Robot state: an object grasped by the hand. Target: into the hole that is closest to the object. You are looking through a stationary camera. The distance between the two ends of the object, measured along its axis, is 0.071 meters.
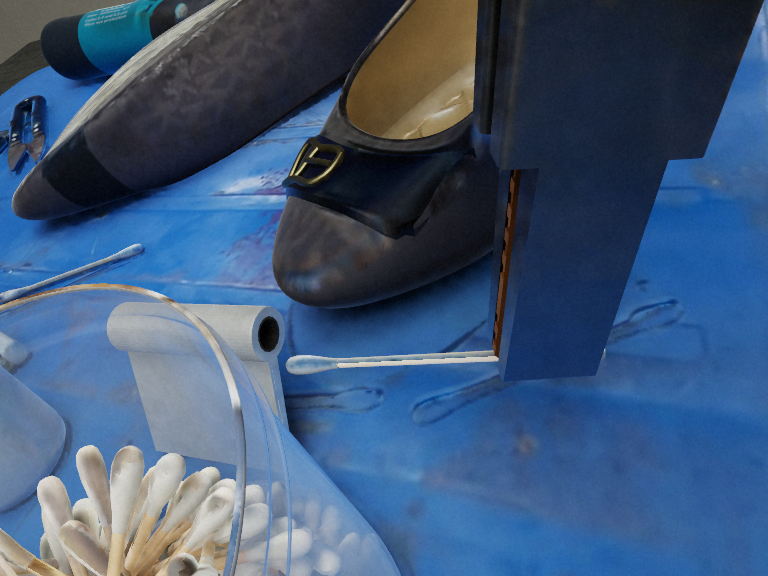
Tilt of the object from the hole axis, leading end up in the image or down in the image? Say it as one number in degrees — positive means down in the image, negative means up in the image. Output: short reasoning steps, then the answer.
Leading end at (288, 365)
50 mm back along its center line: (487, 355)
If it were straight, that would be at (497, 382)
The difference has a component of 26.3 px up in the image
At about 5.14 px/mm, that's 26.3 / 5.14 = 5.1 mm
Its rear end leans asin(5.1 / 50) = 6° that way, so its leading end points down in the image
So: 6

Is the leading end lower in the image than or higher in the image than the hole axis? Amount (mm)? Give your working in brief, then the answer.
Leading end at (288, 365), hole at (268, 334)
Gap along the axis ≈ 2.6 mm
Pushed straight in, it lands at (279, 364)
Its miss has a component of 29.9 px down in the image
Scale that way ≈ 4.25 px/mm
Offset = 29.9 / 4.25 = 7.0 mm
So: Lower, 7.0 mm

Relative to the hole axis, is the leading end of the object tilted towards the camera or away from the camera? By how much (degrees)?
Away, 7 degrees

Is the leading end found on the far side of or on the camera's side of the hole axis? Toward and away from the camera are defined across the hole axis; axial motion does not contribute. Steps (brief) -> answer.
Leading end at (288, 365), hole at (268, 334)
Gap along the axis ≈ 2.6 mm
Pushed straight in, it lands at (279, 364)
Its miss has a component of 13.0 px away from the camera
Scale that way ≈ 2.48 px/mm
Offset = 13.0 / 2.48 = 5.2 mm
So: Far side

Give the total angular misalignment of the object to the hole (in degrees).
10 degrees
